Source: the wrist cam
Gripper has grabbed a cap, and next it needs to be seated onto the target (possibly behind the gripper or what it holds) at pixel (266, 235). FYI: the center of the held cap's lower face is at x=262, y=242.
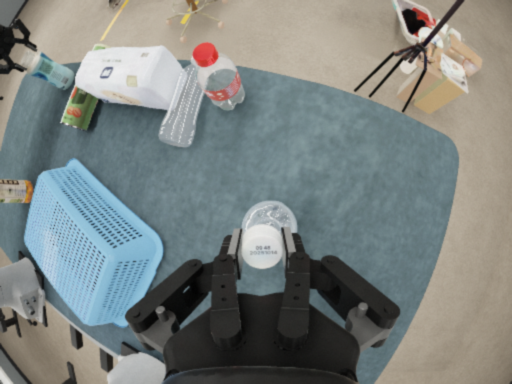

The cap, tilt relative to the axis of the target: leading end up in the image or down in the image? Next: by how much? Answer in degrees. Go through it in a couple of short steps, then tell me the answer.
Leading end at x=262, y=242
10 mm back along its center line: x=262, y=249
If it were straight, that would be at x=260, y=244
The difference has a component of 4.9 px down in the image
At about 1.37 px/mm, that's 4.9 / 1.37 = 3.6 mm
Its tail end leans asin(3.6 / 10) = 21° that way, so its leading end points up in the image
Answer: Up, 21°
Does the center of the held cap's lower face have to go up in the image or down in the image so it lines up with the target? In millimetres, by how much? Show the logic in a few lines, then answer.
Leading end at x=262, y=242, target at x=266, y=235
Gap along the axis ≈ 33.5 mm
Pushed straight on, it lands at x=265, y=235
Its miss has a component of 0.3 px down in the image
Scale that way ≈ 1.1 px/mm
Offset = 0.3 / 1.1 = 0.3 mm
Answer: Up, 0.3 mm
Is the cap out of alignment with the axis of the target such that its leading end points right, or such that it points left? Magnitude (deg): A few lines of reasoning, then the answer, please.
Leading end at x=262, y=242
10 mm back along its center line: x=262, y=249
If it were straight, that would be at x=260, y=244
The difference has a component of 1.2 px right
At about 1.4 px/mm, that's 1.2 / 1.4 = 0.9 mm
Its tail end leans asin(0.9 / 10) = 5° that way, so its leading end points left
Answer: Left, 5°
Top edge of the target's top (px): x=266, y=221
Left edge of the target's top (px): x=252, y=234
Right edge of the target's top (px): x=280, y=235
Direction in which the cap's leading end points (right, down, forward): [0.03, -0.33, 0.94]
